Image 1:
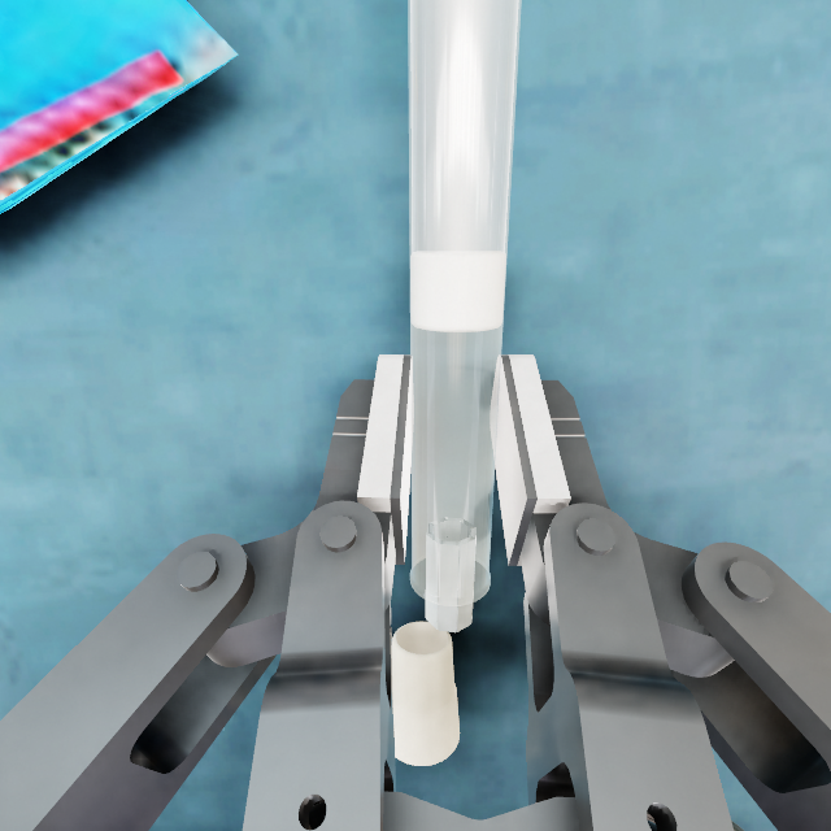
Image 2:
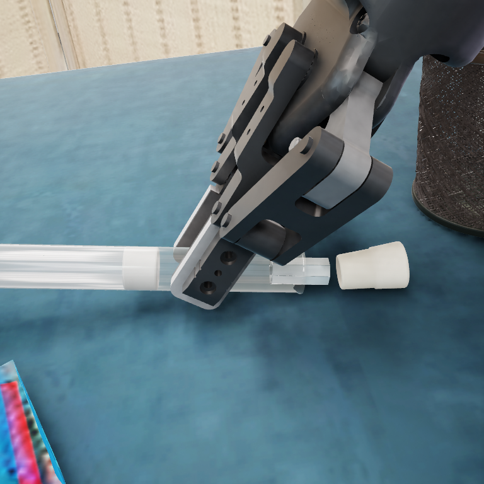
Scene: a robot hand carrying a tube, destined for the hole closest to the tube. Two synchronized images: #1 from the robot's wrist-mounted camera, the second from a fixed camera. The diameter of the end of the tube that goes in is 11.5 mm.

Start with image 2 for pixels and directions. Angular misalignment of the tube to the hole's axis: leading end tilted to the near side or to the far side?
far side
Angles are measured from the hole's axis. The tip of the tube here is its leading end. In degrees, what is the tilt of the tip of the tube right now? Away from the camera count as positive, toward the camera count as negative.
+6°
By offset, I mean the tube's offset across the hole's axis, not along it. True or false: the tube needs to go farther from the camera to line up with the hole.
False
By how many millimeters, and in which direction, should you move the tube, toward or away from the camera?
7.7 mm toward the camera
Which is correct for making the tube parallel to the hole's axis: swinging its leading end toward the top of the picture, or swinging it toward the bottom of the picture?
up
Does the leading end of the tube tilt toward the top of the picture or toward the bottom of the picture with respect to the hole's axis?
down
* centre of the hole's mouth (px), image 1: (422, 637)
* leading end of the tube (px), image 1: (449, 614)
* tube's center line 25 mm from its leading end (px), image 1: (451, 528)
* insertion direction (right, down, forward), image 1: [-0.01, 0.99, 0.16]
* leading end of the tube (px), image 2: (327, 271)
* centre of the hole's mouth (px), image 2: (338, 272)
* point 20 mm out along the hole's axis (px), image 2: (291, 278)
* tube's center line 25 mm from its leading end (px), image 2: (269, 270)
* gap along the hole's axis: 4.0 mm
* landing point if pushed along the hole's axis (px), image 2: (336, 270)
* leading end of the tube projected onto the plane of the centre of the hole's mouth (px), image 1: (449, 628)
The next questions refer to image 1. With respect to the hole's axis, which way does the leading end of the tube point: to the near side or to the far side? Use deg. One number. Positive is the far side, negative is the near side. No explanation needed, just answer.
10
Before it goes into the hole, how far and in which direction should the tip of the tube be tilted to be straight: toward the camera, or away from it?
10° toward the camera
